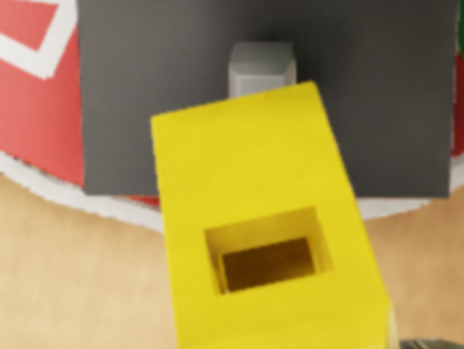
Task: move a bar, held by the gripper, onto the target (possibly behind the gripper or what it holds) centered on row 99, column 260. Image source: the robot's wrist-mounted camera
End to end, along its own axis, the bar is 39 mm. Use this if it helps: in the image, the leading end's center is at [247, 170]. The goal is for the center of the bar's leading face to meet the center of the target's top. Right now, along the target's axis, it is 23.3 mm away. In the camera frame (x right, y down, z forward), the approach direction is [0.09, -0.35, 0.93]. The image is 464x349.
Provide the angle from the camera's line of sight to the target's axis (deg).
14 deg
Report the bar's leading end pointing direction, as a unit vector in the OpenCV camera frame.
[-0.06, -0.51, 0.86]
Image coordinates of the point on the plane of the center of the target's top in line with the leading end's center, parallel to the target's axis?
[258, 104]
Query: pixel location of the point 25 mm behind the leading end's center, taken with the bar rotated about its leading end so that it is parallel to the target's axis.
[230, 271]
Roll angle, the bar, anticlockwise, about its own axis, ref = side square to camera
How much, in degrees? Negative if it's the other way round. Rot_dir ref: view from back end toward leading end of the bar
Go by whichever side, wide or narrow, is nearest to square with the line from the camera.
-1
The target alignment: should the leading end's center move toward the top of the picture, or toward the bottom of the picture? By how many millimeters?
Up, 0.4 mm
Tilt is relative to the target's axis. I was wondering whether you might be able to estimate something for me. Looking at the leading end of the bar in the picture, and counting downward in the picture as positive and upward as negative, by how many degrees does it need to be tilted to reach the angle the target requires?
+10°
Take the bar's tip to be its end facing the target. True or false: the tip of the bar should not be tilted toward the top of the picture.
True
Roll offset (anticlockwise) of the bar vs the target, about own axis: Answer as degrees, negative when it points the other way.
11
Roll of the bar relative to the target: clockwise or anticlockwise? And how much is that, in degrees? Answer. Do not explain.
Anticlockwise, 11 deg
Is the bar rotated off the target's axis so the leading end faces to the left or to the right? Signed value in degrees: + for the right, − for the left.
-9
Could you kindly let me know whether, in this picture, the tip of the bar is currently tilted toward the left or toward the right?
The tip is tilted toward the left.
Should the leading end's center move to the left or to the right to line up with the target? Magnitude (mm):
Right, 0.2 mm
